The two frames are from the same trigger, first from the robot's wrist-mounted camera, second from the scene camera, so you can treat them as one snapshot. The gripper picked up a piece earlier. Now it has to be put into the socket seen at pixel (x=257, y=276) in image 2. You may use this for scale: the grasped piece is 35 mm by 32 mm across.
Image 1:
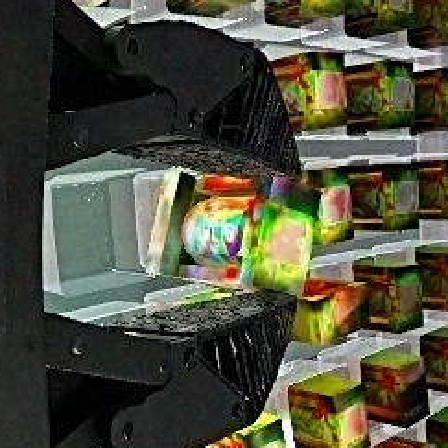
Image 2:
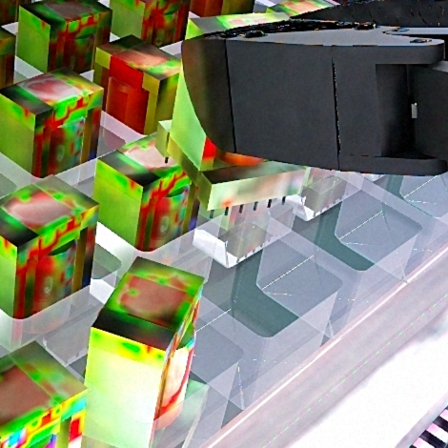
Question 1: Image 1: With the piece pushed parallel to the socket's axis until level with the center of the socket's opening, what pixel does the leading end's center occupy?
[158, 233]
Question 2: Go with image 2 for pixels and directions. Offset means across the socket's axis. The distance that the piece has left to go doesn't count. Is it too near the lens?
No
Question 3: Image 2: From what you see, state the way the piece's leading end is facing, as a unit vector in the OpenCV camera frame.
[-0.18, 0.83, 0.53]
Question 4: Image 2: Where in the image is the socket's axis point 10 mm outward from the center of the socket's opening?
[263, 250]
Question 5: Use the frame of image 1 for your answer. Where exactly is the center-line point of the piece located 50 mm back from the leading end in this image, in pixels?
[283, 236]
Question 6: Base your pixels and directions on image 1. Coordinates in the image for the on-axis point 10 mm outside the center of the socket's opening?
[118, 230]
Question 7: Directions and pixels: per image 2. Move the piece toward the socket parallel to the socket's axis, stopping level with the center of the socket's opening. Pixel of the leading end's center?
[212, 236]
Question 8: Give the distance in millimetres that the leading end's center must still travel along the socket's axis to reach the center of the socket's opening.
21 mm
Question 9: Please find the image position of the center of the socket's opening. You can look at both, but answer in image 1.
[106, 230]
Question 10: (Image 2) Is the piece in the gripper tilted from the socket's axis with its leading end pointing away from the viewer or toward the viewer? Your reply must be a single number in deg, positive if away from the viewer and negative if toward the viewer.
0
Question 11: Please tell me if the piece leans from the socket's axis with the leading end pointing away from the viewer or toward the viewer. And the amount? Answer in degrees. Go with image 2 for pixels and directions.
0°
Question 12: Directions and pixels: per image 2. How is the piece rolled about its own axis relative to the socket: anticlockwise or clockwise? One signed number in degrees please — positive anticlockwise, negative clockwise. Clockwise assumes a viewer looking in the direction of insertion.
-20
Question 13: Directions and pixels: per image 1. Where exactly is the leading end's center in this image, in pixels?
[189, 233]
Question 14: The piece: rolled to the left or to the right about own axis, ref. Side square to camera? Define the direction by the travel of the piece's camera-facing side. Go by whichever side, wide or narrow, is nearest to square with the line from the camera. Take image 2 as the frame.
right
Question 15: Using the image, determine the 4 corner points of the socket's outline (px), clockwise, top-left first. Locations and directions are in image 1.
[49, 176], [150, 167], [159, 279], [61, 300]
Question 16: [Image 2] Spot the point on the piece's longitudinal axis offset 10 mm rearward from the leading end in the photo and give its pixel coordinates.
[228, 156]
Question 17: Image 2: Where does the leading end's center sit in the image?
[223, 183]
